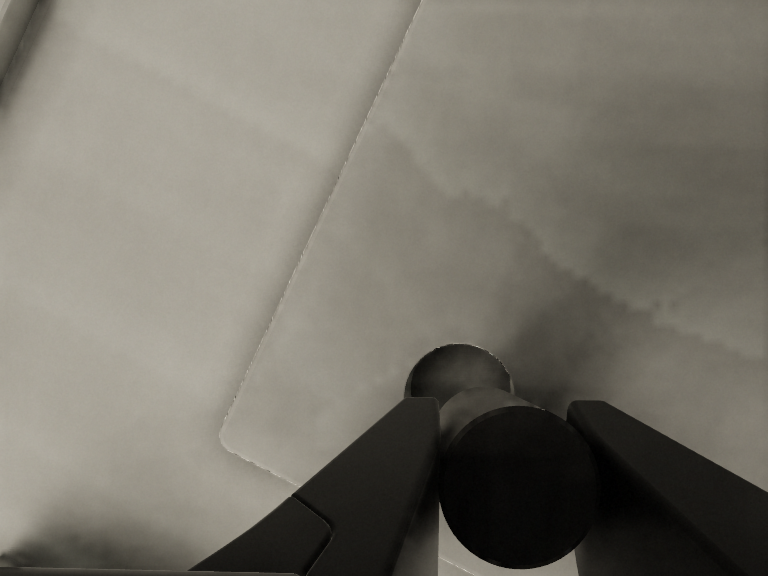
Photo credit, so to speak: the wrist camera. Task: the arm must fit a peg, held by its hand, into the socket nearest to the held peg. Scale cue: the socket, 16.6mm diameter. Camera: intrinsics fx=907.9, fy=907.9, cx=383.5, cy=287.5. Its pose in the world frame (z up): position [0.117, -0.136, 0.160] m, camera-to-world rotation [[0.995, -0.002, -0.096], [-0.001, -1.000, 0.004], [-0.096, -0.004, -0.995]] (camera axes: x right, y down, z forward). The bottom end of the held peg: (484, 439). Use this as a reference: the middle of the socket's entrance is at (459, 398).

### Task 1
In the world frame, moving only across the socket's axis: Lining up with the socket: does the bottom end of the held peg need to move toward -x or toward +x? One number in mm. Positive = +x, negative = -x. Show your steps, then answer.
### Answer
Move to the right ≈ -3.8 mm, along [1.00, 0.00, 0.00]
Move toward the bottom of the picture ≈ -6.0 mm, along [0.00, -1.00, 0.00]
x: -3.8 × 1.0 + -6.0 × 0.0 = -3.8 mm
Final answer: -3.8

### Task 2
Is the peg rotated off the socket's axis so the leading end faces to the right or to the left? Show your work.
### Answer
Leading end at (484, 439)
30 mm back along its center line: (502, 463)
If it were straight, that would be at (487, 479)
The difference has a component of 14.8 px to the right
At about 8.43 px/mm, that's 14.8 / 8.43 = 1.8 mm
Its rear end leans asin(1.8 / 30) = 3° that way, so its leading end points to the left
Final answer: Left

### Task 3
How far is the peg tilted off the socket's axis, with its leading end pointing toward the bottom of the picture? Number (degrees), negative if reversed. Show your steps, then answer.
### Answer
Leading end at (484, 439)
30 mm back along its center line: (502, 463)
If it were straight, that would be at (487, 479)
The difference has a component of 16.2 px toward the top of the picture
At about 8.38 px/mm, that's 16.2 / 8.38 = 1.9 mm
Its rear end leans asin(1.9 / 30) = 4° that way, so its leading end points toward the bottom of the picture
Final answer: 4

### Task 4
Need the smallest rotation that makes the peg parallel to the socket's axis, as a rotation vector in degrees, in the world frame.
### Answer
[4, -3, 0]

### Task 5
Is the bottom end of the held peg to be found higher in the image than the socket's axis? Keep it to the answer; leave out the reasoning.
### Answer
No

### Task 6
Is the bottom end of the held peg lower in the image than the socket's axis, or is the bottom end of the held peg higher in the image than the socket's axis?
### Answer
Lower

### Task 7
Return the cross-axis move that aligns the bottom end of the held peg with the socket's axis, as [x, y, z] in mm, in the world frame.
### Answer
[-3.8, 6.0, 0.0]

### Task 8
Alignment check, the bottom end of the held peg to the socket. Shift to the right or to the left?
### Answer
Left

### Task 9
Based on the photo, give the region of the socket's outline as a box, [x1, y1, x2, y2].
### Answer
[405, 344, 514, 453]

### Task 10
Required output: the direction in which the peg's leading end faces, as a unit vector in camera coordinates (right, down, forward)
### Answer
[0.04, 0.07, 1.00]

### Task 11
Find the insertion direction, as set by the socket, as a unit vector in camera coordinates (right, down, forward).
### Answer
[0.10, 0.00, 1.00]

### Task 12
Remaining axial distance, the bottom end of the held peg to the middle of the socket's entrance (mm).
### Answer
Can't tell exactly from nearly end-on: about 0 to 13 mm. A look from the side would help.

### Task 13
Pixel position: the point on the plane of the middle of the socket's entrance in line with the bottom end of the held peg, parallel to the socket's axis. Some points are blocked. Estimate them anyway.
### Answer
(483, 438)
